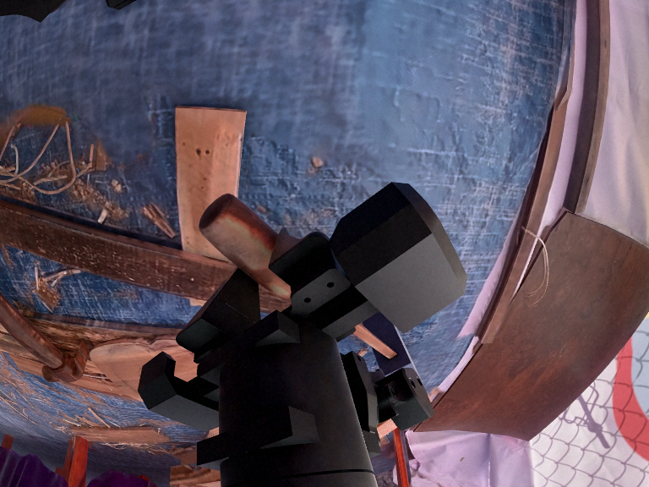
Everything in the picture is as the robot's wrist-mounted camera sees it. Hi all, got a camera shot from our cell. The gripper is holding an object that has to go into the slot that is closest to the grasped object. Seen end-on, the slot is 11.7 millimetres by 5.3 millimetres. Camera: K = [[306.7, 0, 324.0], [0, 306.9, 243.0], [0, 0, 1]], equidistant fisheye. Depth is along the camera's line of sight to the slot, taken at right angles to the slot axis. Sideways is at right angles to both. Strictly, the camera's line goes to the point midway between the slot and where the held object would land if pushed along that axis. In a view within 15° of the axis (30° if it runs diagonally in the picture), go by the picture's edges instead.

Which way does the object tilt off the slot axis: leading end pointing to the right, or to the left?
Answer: Right
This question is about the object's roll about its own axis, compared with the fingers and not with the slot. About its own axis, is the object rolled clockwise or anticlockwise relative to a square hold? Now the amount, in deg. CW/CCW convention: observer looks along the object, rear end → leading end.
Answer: Hard to tell from this view: somewhere between 7° clockwise and 24° anticlockwise. A closer look or another angle would help.
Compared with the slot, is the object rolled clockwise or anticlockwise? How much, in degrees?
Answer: Can't tell exactly from this view: somewhere between 18° clockwise and 12° anticlockwise. I'd look again from closer, or from another side.
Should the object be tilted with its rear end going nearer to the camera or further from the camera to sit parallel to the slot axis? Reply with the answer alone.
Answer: Further
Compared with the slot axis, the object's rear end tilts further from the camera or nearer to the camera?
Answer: Nearer
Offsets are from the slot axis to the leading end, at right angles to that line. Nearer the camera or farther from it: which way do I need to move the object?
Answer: Farther from it.
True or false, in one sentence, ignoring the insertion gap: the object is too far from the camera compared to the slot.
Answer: False, it is not too far from the camera.
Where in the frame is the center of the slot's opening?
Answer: (392, 355)
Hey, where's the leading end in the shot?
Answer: (393, 356)
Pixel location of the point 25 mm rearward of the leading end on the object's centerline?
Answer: (384, 349)
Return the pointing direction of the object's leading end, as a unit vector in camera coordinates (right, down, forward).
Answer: [0.57, 0.59, 0.58]
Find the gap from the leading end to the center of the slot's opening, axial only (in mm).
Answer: 1.9
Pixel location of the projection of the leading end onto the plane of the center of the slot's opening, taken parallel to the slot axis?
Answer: (394, 357)
